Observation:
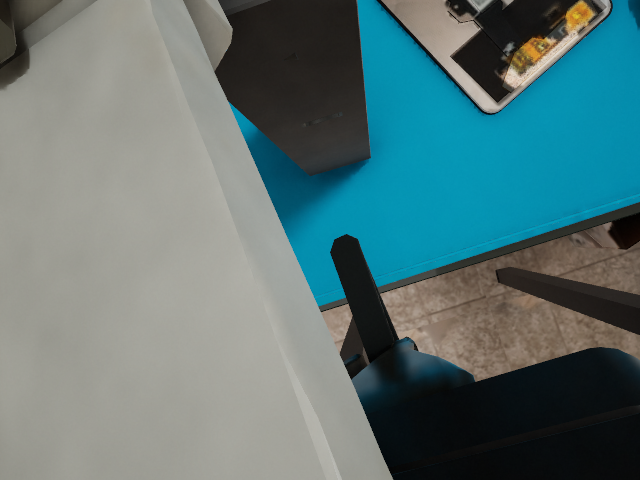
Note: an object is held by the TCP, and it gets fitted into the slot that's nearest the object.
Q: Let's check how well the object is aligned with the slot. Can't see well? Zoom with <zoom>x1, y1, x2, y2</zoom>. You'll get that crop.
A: <zoom>150, 0, 510, 360</zoom>
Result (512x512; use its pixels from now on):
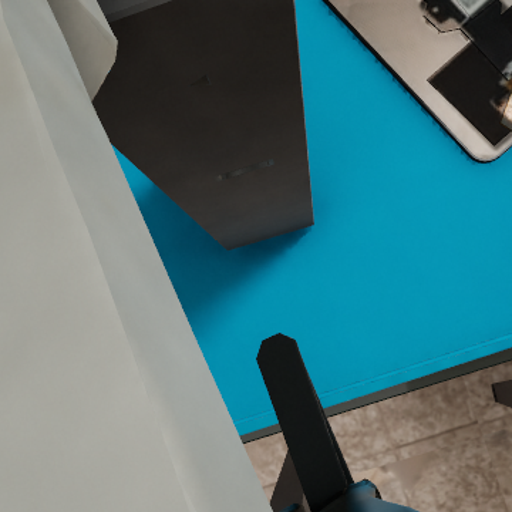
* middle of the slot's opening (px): (243, 170)
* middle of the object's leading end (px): (272, 335)
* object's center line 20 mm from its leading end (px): (307, 426)
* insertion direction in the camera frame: [-0.26, -0.96, 0.03]
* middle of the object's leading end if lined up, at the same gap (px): (287, 330)
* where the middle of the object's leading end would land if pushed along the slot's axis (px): (228, 175)
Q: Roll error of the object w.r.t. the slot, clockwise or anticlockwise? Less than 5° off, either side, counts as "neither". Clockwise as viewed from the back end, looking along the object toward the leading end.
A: anticlockwise
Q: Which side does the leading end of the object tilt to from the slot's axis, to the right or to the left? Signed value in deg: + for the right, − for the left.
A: -5.7
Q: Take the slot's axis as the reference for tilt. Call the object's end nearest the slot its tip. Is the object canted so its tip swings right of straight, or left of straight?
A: Left
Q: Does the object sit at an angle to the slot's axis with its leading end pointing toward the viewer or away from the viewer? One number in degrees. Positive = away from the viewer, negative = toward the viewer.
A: 6.3
